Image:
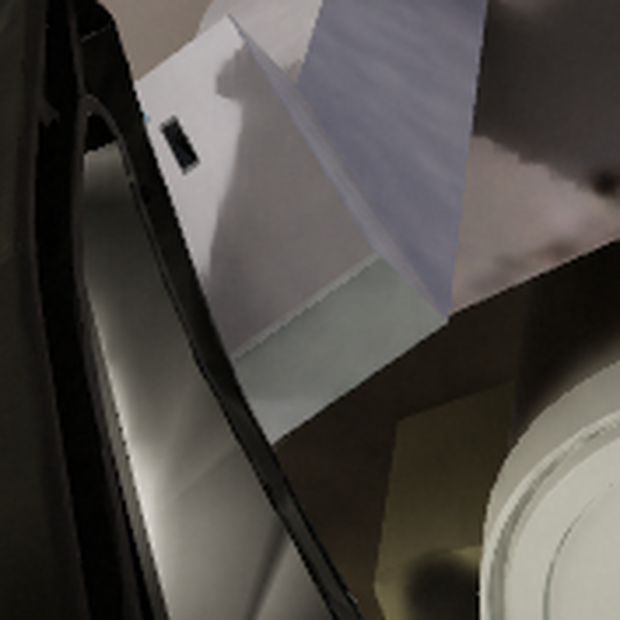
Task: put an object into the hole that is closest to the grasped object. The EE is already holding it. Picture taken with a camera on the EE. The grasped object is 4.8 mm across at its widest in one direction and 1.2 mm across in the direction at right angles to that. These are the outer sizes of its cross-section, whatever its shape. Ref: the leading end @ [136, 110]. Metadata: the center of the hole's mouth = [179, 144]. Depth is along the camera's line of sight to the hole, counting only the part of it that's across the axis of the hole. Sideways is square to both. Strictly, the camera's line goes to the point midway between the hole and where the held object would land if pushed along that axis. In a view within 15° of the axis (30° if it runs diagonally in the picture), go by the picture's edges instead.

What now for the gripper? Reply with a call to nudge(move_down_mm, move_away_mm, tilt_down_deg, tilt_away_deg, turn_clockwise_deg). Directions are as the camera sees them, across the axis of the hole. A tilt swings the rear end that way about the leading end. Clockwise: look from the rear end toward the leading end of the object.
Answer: nudge(-0.4, 0.3, 0, 0, 11)
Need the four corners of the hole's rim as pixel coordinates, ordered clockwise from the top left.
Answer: [161, 129], [176, 119], [197, 159], [183, 170]
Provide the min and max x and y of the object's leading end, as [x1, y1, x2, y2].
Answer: [119, 91, 153, 130]
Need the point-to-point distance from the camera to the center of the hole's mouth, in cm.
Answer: 15.5 cm
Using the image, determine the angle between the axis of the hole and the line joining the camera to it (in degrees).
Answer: 37.0°
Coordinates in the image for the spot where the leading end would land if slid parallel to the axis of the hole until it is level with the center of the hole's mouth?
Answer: [179, 149]
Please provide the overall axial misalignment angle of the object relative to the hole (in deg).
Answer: 0.4°
